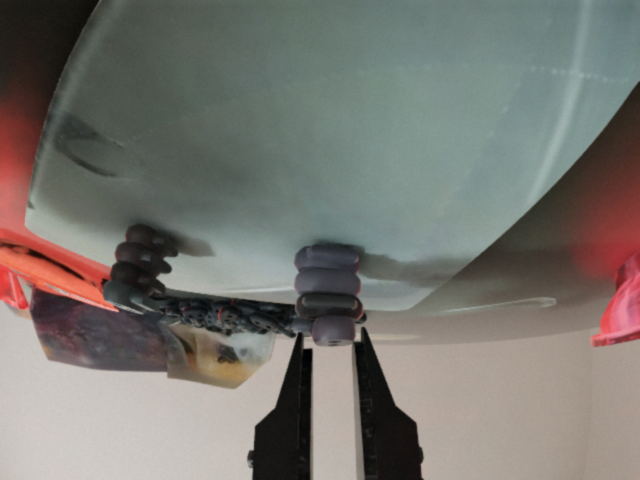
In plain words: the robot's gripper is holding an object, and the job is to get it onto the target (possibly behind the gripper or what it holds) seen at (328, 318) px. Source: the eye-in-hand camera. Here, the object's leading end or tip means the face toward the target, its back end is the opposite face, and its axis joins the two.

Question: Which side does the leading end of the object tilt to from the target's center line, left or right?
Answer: left
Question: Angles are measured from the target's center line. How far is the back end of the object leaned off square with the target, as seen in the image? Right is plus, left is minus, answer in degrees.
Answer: 5.1°
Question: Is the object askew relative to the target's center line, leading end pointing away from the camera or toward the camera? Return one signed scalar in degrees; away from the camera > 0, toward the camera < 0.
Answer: 2.4
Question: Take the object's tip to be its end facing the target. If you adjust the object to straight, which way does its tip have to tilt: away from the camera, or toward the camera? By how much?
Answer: Toward the camera, 2.4 degrees
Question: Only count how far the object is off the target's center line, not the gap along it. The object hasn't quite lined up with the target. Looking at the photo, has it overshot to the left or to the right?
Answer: It has overshot to the right.
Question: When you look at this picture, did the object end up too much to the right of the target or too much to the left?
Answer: right
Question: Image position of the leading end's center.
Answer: (333, 321)
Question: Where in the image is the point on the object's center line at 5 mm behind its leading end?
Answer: (333, 336)
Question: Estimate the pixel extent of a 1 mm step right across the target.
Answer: 3.1
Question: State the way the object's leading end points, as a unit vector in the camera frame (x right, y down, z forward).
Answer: [-0.01, -0.89, 0.46]
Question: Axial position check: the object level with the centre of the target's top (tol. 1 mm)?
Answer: yes
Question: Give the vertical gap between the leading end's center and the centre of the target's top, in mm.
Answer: 1 mm
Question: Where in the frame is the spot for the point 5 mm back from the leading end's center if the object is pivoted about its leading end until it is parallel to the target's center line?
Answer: (332, 336)
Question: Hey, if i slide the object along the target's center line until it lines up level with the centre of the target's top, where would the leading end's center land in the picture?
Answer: (333, 319)
